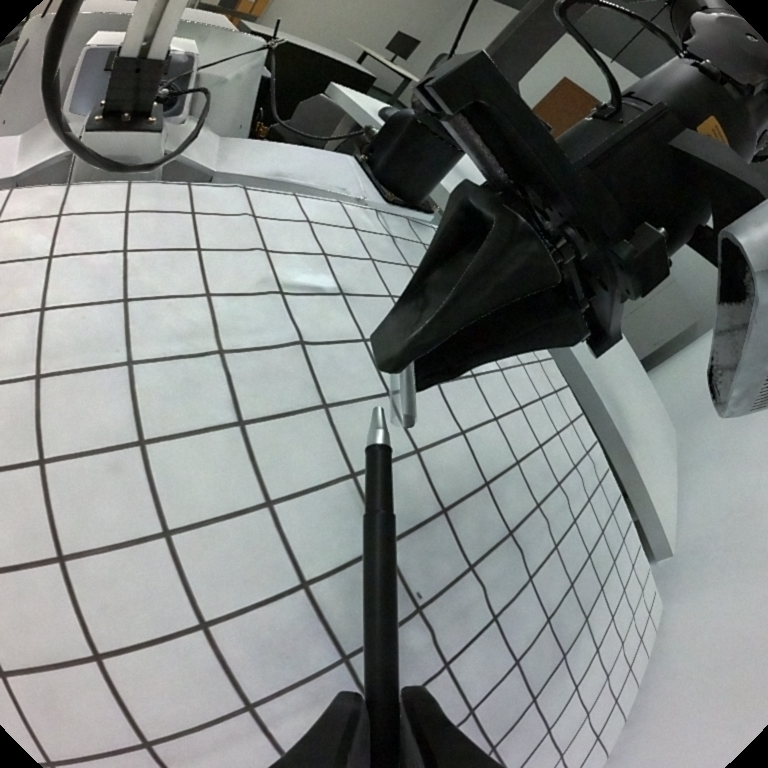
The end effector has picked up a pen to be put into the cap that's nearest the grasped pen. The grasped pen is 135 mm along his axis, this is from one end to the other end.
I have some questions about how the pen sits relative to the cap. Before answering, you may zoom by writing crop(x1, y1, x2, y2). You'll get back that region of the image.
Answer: crop(330, 380, 490, 540)
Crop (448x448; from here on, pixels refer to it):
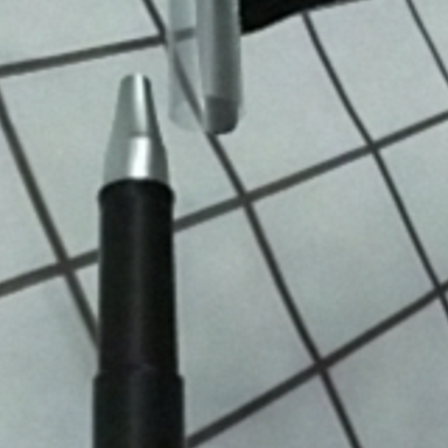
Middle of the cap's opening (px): (207, 114)
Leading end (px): (135, 80)
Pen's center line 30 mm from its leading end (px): (137, 319)
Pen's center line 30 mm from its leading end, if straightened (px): (136, 324)
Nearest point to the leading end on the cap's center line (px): (207, 117)
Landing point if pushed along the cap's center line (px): (135, 77)
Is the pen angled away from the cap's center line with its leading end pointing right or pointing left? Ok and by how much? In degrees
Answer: 0°
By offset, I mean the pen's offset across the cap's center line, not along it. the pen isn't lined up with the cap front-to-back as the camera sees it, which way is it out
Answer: forward, toward the camera
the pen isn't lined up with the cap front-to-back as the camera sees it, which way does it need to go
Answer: back, away from the camera
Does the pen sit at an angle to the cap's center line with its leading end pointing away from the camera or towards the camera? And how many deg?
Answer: Away, 3°
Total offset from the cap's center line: 1.30 cm
